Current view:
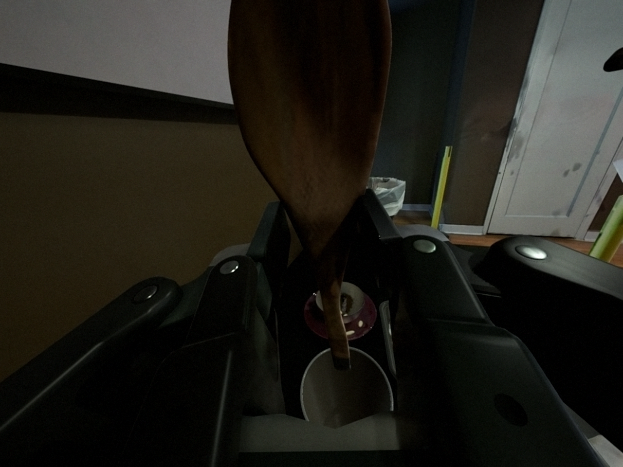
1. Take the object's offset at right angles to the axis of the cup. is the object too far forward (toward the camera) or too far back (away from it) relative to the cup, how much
too far back, 19.1 mm

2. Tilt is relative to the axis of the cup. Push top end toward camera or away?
away
